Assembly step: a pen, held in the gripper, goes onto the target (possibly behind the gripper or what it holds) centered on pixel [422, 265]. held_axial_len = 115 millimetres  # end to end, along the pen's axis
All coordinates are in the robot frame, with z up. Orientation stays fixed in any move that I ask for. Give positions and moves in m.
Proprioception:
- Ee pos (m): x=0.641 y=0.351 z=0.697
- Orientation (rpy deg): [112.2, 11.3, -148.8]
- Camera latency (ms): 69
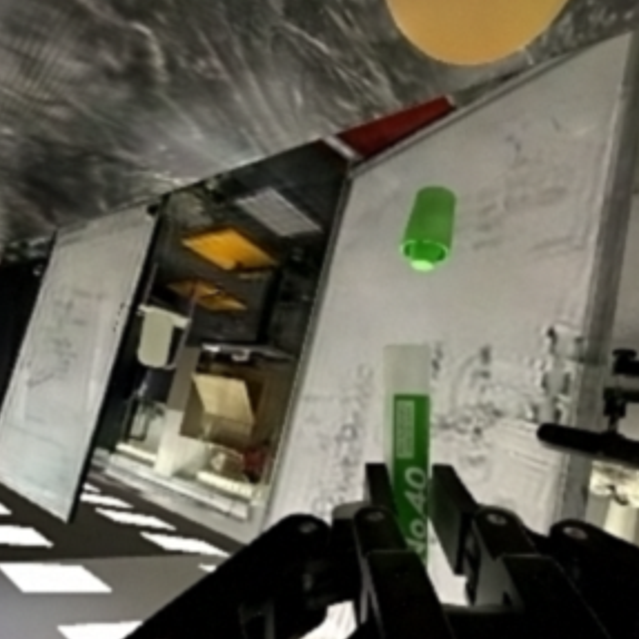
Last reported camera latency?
69 ms
